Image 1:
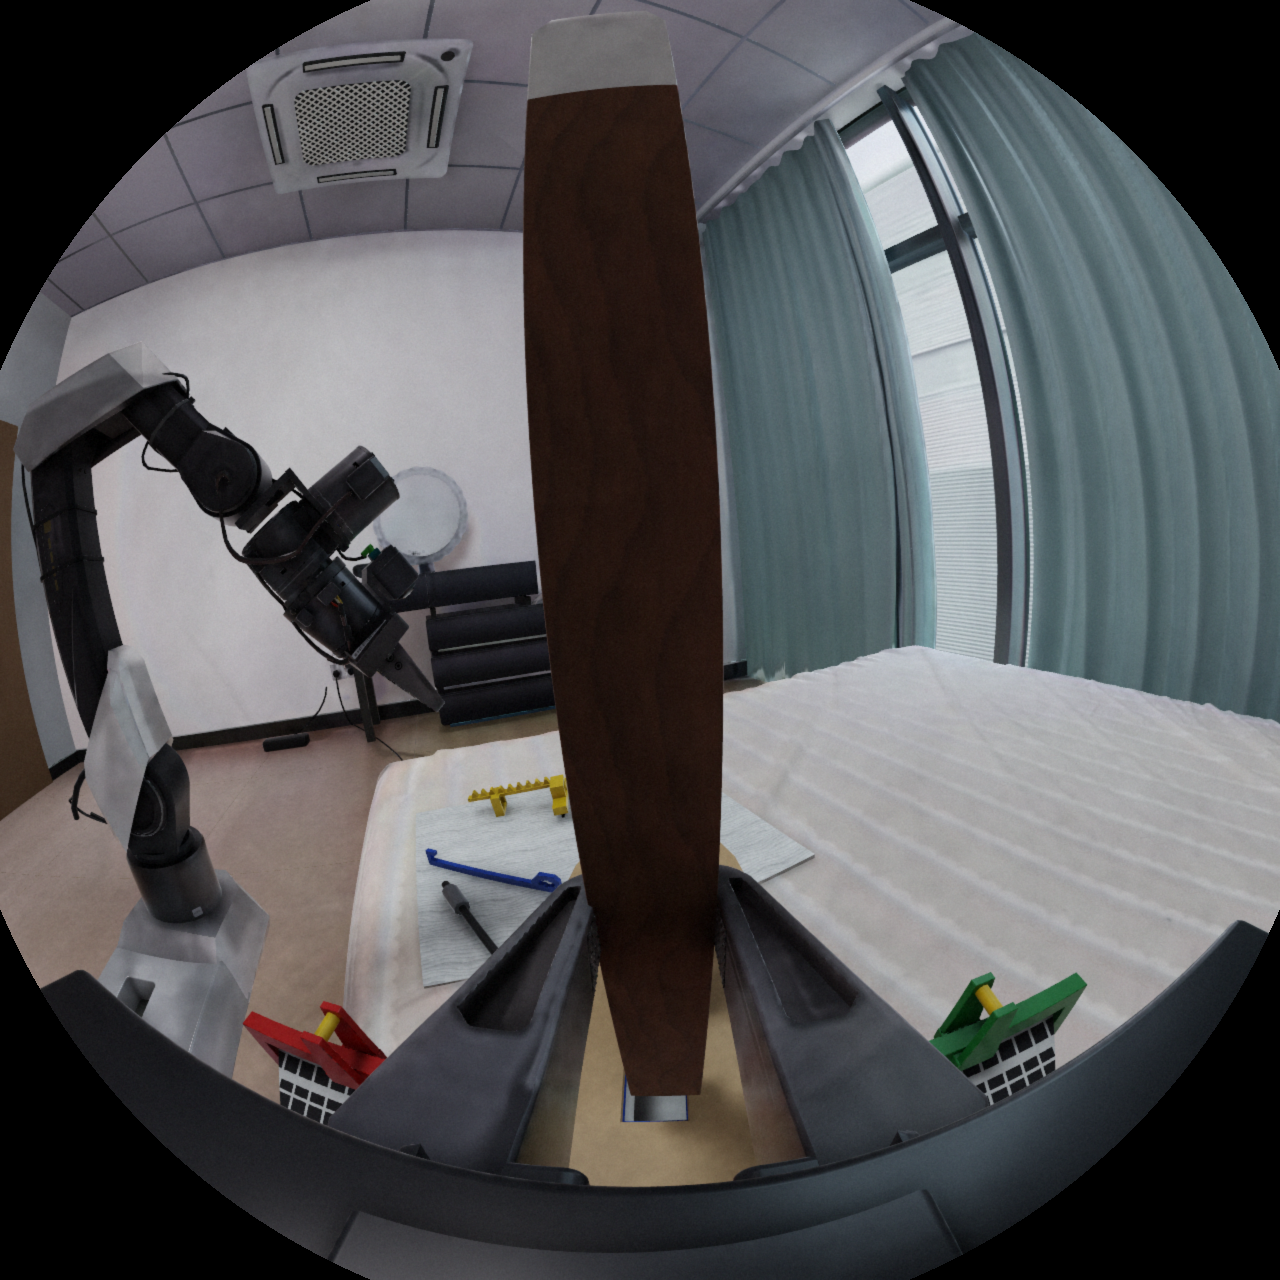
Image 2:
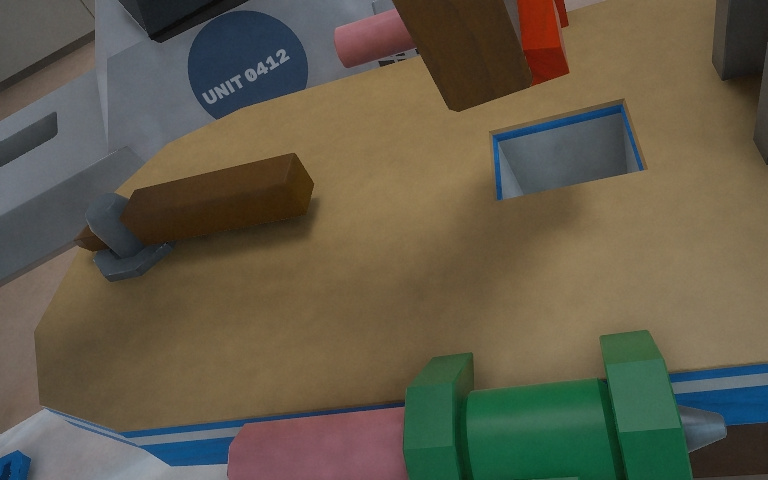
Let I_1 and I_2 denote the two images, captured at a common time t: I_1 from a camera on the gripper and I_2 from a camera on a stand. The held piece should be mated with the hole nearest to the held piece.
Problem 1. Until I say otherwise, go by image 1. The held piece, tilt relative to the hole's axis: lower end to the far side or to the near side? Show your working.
If it were straight, the held piece would be seen about 28° from end-on
It's seen about 22° from end-on
Its top leans 28 - 22 = 6° to the near side, so its lower end points to the far side
=> far side

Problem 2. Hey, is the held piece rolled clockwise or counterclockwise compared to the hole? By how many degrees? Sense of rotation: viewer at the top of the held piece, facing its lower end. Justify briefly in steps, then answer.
Across its lower end, its midline runs from [633, 1069] to [698, 1068]
Matched to the hole, that would run from [633, 1070] to [698, 1068]
So it's rolled about 1° clockwise
=> 1 degree clockwise

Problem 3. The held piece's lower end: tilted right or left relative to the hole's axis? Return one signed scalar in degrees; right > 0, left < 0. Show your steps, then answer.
Lower end at [666, 1069]
50 mm back along its center line: [661, 1003]
If it were straight, that would be at [657, 987]
The difference has a component of 2.1 px right
At about 3.83 px/mm, that's 2.1 / 3.83 = 0.5 mm
Its top leans asin(0.5 / 50) = 1° that way, so its lower end points left
=> -1

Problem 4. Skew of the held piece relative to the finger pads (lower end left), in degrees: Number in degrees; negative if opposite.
0

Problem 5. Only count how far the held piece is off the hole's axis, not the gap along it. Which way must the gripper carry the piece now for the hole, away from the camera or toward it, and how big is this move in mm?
Away from the camera, 6.9 mm.
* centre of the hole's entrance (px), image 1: [655, 1088]
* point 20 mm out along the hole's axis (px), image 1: [651, 1066]
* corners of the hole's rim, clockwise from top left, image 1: [624, 1057], [685, 1055], [689, 1120], [621, 1121]
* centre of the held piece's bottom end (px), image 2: [507, 63]
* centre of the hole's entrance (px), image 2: [560, 148]
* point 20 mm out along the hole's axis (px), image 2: [545, 75]
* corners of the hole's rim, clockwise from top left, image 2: [489, 131], [623, 99], [646, 168], [494, 200]
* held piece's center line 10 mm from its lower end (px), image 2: [489, 19]
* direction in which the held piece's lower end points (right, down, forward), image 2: [0.46, 0.60, 0.66]
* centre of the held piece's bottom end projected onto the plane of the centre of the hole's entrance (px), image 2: [534, 170]
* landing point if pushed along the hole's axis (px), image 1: [669, 1101]

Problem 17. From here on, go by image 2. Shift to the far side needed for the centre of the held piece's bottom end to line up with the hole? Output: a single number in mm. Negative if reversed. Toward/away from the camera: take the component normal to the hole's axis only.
5.0

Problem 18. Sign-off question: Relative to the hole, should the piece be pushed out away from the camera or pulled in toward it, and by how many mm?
Out away from the camera, 5.0 mm
